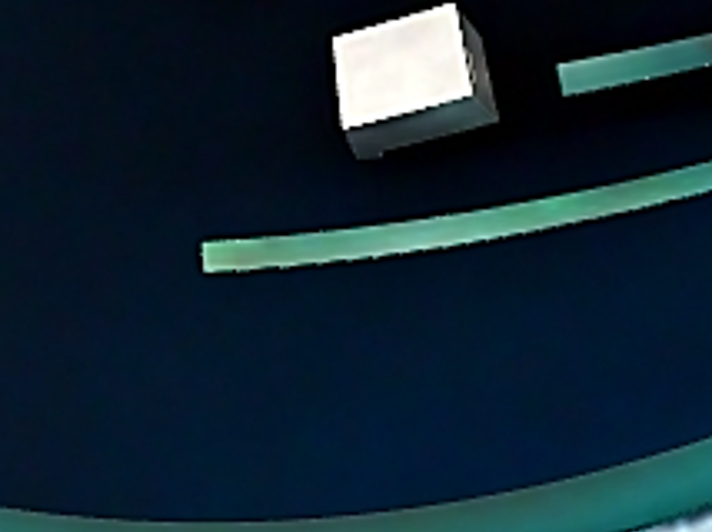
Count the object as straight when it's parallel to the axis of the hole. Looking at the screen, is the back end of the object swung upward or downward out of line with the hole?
downward
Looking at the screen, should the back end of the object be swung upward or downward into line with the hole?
upward
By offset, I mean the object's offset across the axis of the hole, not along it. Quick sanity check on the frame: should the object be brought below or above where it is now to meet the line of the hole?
Above
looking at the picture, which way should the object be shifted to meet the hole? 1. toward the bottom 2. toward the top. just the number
2
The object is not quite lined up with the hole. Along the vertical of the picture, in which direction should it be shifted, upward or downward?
Upward
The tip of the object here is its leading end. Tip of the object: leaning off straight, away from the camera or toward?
Toward
